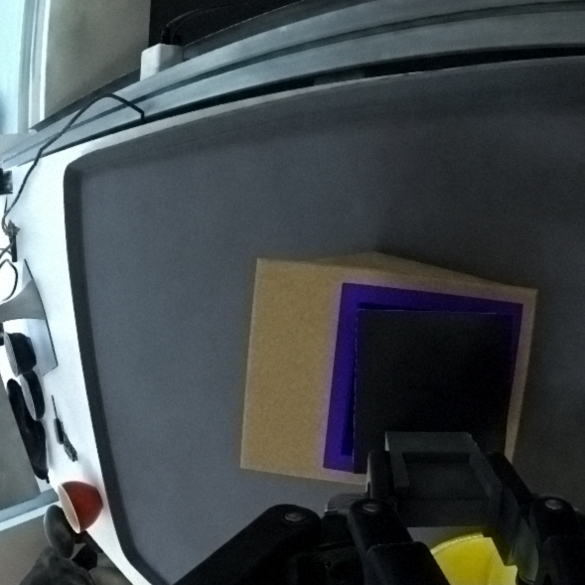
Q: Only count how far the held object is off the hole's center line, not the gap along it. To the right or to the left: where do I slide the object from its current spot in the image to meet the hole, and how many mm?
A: To the left, 2.2 mm
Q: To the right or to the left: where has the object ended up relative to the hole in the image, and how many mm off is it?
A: To the right, 2.2 mm
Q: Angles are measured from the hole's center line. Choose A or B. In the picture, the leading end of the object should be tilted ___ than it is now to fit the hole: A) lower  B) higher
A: A
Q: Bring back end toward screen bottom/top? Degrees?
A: Toward screen top, 4°
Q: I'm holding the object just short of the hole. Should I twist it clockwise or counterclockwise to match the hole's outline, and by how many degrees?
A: Clockwise, 5 degrees.
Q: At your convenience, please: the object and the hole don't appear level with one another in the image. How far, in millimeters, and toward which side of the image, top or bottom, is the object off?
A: Toward the top, 1.3 mm
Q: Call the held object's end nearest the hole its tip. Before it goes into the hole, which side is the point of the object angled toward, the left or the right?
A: It's angled toward the left.
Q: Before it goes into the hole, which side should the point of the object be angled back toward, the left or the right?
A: It should be angled back toward the right.
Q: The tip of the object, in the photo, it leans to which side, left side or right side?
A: left
